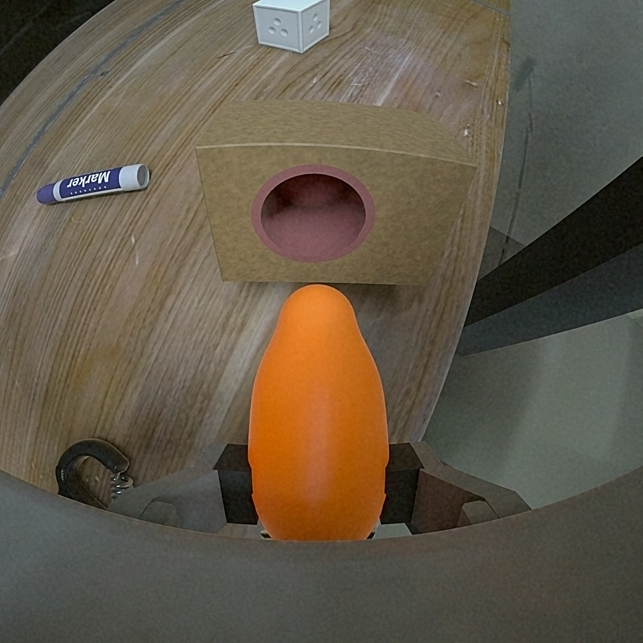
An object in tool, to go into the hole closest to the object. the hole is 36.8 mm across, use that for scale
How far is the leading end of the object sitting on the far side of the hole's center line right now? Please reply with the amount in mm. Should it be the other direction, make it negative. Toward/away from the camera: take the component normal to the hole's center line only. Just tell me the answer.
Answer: -0.4
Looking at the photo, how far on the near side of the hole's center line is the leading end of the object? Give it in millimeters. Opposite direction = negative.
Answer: 0.4
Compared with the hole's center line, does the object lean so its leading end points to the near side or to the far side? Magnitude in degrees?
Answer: 24 degrees to the near side
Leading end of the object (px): [316, 286]
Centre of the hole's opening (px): [313, 219]
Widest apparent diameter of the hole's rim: 105 px
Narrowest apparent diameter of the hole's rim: 83 px
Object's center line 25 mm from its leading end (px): [317, 376]
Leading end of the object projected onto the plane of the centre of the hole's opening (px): [314, 218]
